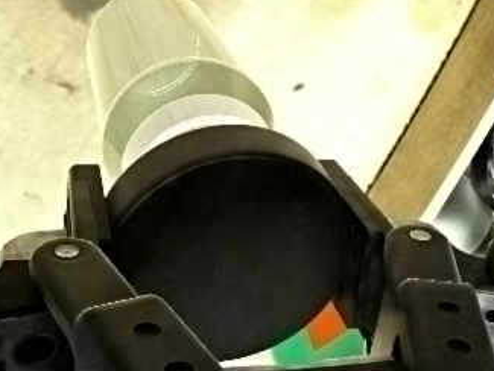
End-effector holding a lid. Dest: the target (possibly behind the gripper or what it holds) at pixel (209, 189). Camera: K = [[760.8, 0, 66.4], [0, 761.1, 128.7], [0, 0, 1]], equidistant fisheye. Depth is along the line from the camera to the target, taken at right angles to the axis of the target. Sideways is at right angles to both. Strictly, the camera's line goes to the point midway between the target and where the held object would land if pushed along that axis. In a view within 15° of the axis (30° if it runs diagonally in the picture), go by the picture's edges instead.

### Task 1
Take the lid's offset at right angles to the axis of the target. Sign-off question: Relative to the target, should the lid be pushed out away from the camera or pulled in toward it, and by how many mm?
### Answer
Out away from the camera, 10.8 mm
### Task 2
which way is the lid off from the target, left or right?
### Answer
left
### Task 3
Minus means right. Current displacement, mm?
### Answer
2.0 mm
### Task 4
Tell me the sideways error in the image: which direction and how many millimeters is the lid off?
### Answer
Left, 2.0 mm
